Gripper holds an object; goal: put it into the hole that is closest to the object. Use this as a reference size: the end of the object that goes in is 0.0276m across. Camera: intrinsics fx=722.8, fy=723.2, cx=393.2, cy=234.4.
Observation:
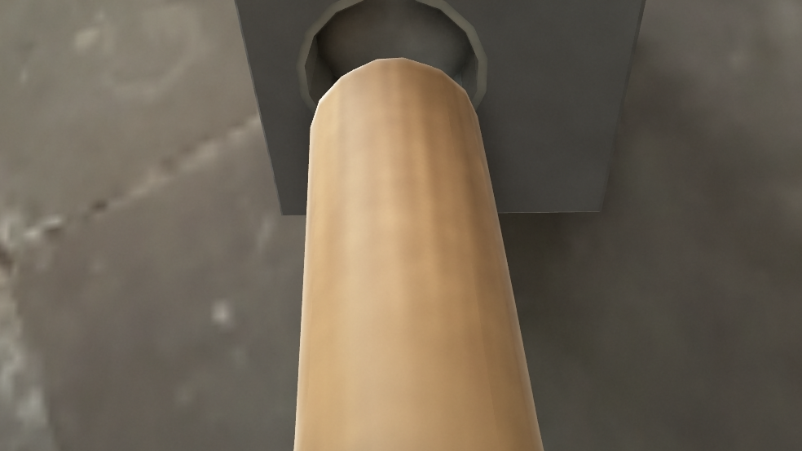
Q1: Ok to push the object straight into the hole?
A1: No. Tilt the object's tail end 6 degrees to the left and 5 degrees away from the viewer, pivoting on its leading end. Then slide it straight in.
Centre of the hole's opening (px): [391, 77]
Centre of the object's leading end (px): [392, 114]
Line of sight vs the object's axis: 32 degrees
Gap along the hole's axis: 12 mm
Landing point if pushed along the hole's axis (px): [394, 77]
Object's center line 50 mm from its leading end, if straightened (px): [378, 352]
